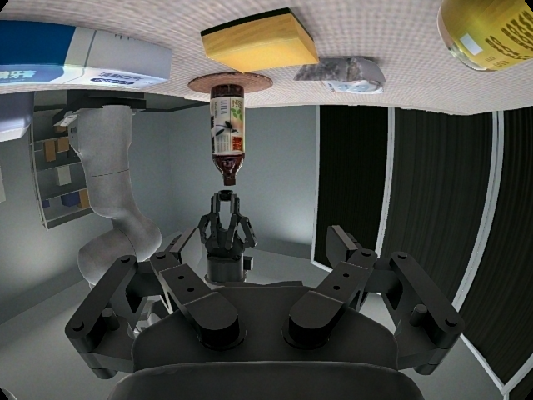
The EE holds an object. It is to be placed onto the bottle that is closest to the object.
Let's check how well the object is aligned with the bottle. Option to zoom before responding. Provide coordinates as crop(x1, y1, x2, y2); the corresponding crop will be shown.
crop(200, 130, 300, 230)
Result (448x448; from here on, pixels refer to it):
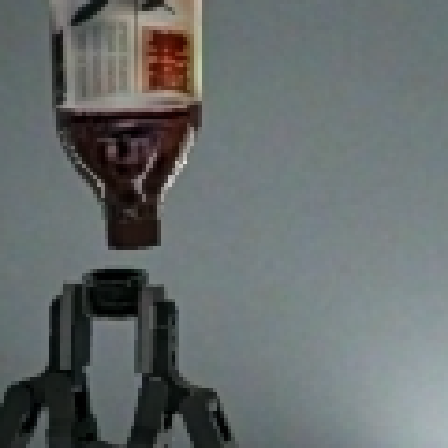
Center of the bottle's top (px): (133, 245)
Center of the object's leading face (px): (114, 274)
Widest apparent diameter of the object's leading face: 67 px
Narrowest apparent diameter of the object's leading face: 14 px
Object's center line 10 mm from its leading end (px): (115, 296)
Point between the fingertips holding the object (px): (114, 300)
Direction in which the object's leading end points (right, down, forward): [0.00, -0.97, -0.25]
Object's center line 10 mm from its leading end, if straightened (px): (116, 296)
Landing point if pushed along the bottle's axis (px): (113, 242)
